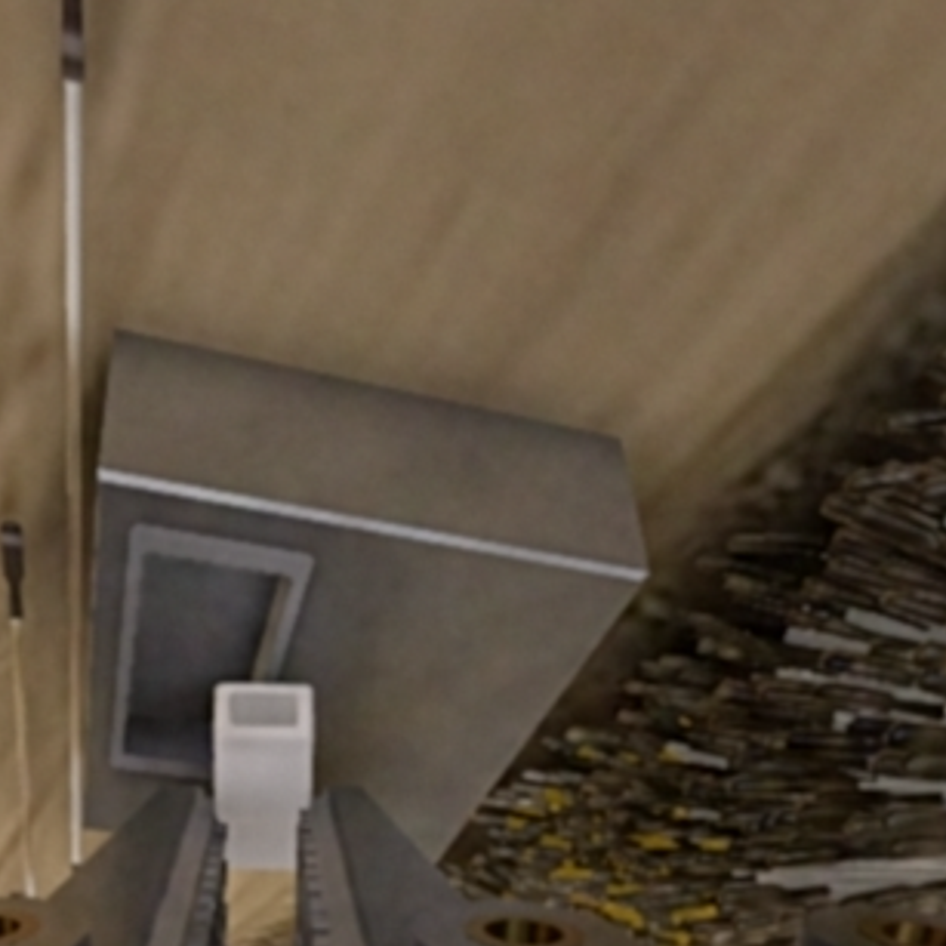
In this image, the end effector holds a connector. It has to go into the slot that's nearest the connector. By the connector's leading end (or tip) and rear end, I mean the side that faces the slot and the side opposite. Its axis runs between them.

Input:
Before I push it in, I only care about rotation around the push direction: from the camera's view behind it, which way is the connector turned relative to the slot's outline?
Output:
Counterclockwise
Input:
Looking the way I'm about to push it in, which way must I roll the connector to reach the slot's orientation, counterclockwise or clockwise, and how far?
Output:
Clockwise, 11°.
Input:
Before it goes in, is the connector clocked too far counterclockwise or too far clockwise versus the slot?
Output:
counterclockwise
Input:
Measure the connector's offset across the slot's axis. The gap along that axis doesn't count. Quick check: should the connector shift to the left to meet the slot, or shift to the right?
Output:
It should shift to the left.
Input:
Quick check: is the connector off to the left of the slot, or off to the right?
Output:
It's off to the right.
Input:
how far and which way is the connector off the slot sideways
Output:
7.6 mm right
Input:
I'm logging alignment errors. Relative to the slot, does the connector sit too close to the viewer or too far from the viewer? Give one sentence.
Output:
It sits too far from the viewer.
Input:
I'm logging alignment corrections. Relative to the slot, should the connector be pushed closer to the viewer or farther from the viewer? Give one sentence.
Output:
It should be pushed closer to the viewer.
